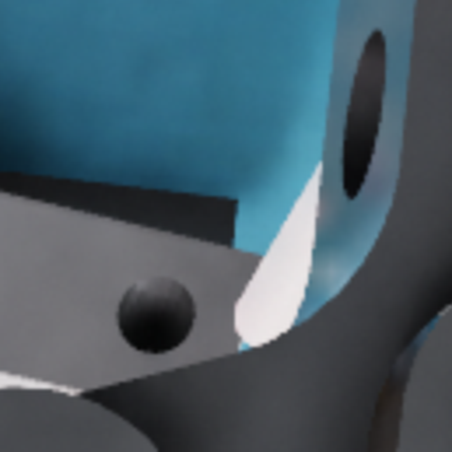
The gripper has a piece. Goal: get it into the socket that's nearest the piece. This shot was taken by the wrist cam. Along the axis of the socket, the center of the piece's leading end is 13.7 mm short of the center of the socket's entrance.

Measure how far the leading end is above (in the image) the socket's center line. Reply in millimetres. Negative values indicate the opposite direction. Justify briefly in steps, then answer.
Leading end at (265, 322), socket at (156, 314)
Gap along the axis ≈ 13.7 mm
Pushed straight in, it lands at (247, 359)
Its miss has a component of 39.5 px down in the image
Scale that way ≈ 14.72 px/mm
Offset = 39.5 / 14.72 = 2.7 mm
So: -2.7

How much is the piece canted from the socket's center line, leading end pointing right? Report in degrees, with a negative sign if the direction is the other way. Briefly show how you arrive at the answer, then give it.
Leading end at (265, 322)
10 mm back along its center line: (301, 260)
If it were straight, that would be at (279, 292)
The difference has a component of 19.5 px right
At about 15.95 px/mm, that's 19.5 / 15.95 = 1.2 mm
Its back end leans asin(1.2 / 10) = 7° that way, so its leading end points left
So: -7

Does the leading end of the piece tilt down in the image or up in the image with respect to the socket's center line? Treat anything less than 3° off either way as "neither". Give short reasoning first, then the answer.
Leading end at (265, 322)
10 mm back along its center line: (301, 260)
If it were straight, that would be at (279, 292)
The difference has a component of 33.8 px up in the image
At about 15.98 px/mm, that's 33.8 / 15.98 = 2.1 mm
Its back end leans asin(2.1 / 10) = 12° that way, so its leading end points down in the image
So: Down
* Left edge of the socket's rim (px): (117, 312)
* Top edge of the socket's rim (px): (160, 276)
